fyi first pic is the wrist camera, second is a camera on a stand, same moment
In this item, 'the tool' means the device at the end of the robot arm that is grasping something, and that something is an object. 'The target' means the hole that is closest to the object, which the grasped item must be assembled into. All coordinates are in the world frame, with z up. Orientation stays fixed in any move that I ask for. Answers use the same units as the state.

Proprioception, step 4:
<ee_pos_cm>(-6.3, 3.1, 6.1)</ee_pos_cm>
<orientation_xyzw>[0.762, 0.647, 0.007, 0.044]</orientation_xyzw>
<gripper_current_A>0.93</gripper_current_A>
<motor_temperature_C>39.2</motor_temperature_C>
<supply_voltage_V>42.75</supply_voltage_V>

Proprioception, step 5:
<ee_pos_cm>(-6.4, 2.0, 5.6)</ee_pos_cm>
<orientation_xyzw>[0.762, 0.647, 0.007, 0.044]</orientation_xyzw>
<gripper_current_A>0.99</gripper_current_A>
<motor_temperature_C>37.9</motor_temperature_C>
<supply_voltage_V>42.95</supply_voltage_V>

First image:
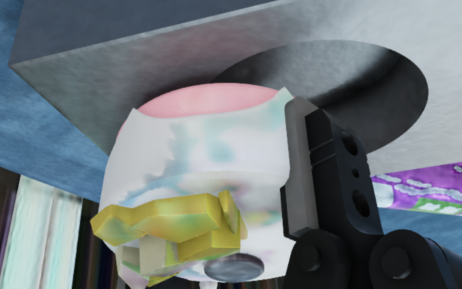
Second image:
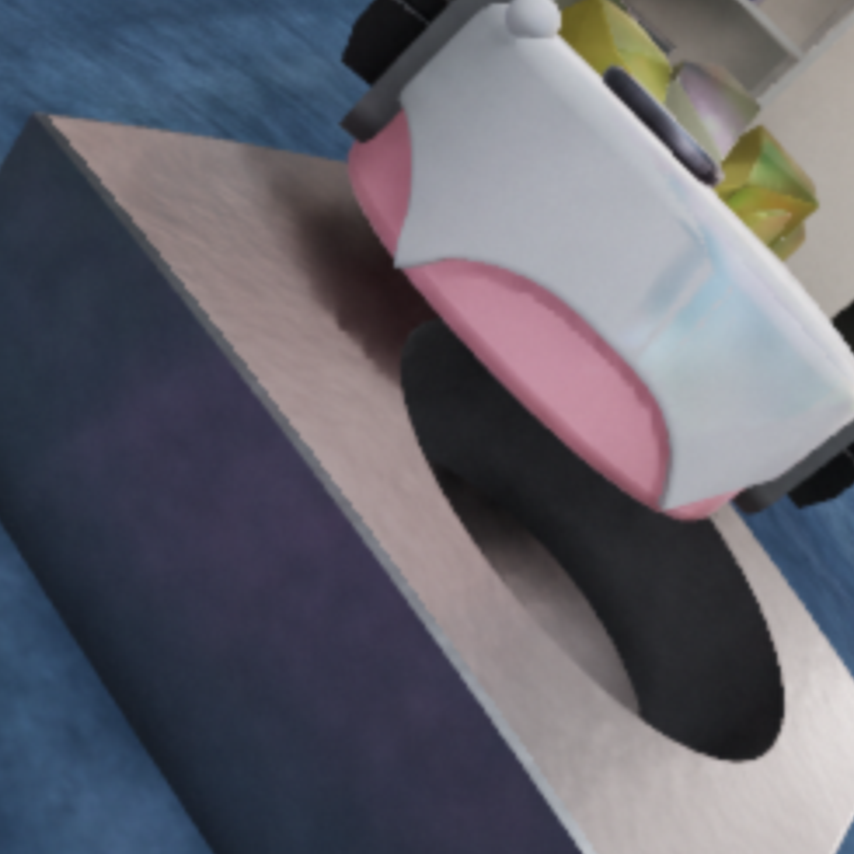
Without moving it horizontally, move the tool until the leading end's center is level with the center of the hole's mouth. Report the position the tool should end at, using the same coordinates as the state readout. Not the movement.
(-6.4, 2.0, 4.8)
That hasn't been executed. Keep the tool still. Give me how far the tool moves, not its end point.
(0.0, 0.0, 0.0)
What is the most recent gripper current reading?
0.99 A
